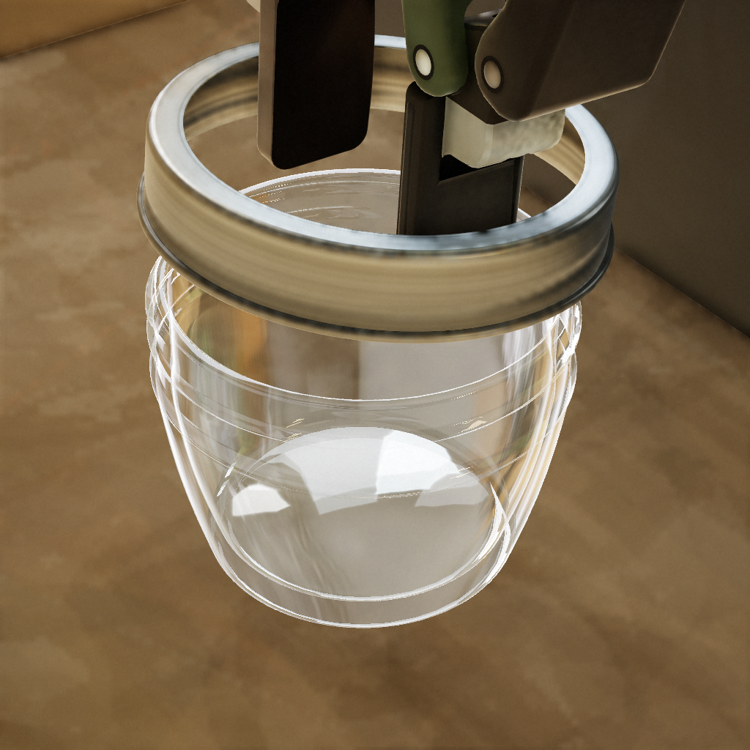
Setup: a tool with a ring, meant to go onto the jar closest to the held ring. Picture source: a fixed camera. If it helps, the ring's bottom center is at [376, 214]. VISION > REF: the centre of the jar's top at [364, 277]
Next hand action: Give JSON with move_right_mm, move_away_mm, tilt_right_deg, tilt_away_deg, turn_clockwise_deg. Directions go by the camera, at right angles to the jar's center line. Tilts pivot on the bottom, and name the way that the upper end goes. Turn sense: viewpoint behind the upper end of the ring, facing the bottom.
{"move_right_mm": -2.1, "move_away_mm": 10.7, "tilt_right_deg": -5, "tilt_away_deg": -3, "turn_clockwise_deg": 0}
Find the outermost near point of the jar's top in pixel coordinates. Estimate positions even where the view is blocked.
[362, 408]
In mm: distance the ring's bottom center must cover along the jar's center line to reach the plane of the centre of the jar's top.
21.4 mm
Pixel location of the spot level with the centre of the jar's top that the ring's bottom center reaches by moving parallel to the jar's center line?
[374, 309]
